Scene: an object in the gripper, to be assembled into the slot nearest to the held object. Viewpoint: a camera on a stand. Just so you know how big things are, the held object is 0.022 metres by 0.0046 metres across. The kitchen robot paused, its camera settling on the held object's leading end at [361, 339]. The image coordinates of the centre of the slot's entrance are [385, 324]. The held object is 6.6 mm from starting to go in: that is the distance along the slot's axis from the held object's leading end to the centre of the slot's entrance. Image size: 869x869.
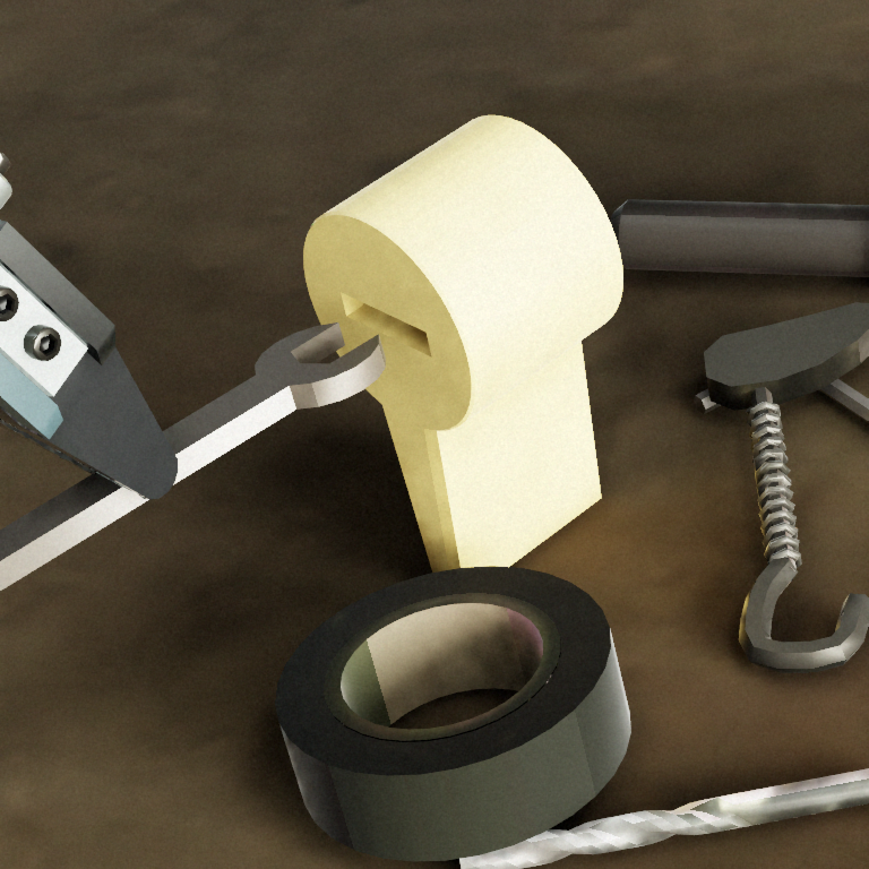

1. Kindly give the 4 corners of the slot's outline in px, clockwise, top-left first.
[340, 292], [426, 332], [431, 357], [346, 316]
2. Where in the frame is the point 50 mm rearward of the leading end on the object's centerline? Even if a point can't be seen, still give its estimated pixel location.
[134, 478]
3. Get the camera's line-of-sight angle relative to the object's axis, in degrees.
60 degrees
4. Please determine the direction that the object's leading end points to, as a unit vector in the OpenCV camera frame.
[0.73, -0.47, 0.50]
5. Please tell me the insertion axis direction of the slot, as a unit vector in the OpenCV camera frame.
[0.72, -0.51, 0.47]
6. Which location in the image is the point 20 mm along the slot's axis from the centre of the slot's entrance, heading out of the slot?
[299, 381]
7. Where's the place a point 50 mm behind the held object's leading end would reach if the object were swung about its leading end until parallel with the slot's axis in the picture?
[135, 490]
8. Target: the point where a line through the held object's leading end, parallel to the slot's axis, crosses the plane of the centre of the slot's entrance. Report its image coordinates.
[390, 320]
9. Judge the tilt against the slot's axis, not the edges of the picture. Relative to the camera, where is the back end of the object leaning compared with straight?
Toward the camera
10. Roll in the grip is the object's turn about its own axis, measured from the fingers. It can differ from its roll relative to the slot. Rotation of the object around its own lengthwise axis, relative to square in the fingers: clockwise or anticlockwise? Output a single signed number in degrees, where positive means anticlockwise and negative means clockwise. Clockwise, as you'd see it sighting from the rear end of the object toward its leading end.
0
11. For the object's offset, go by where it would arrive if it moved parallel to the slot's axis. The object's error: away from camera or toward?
Toward the camera.
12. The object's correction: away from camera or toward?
Away from the camera.
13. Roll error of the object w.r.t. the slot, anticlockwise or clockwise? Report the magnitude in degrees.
anticlockwise, 8 degrees
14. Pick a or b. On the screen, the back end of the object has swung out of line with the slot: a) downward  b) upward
b
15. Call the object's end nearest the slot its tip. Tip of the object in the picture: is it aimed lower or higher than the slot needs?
lower
